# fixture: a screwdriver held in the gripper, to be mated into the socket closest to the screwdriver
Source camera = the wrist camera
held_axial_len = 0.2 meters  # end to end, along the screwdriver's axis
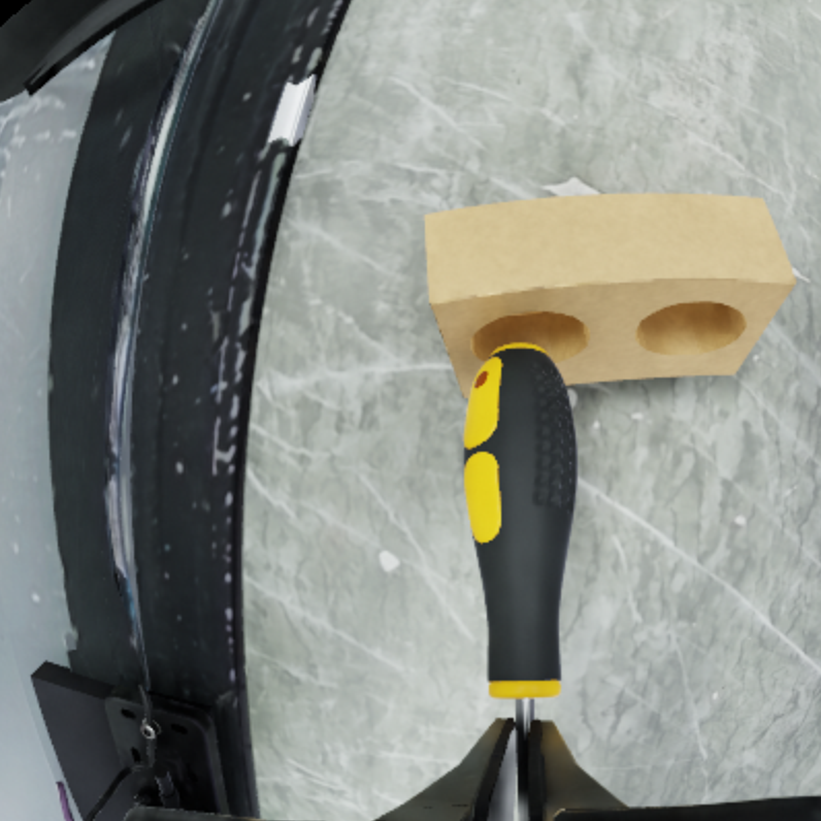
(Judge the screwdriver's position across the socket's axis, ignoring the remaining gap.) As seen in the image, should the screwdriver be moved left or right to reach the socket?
Right

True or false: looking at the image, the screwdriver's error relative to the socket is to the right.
False

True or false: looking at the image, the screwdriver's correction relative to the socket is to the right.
True

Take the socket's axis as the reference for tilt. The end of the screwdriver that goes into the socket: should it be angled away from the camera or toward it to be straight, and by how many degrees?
Toward the camera, 4.9°

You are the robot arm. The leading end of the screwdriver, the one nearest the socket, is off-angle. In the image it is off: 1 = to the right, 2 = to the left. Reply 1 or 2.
1

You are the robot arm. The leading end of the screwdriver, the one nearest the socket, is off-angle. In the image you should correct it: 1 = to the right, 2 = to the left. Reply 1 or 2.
2

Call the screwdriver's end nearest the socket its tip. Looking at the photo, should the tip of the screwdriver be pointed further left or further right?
It should be pointed further left.
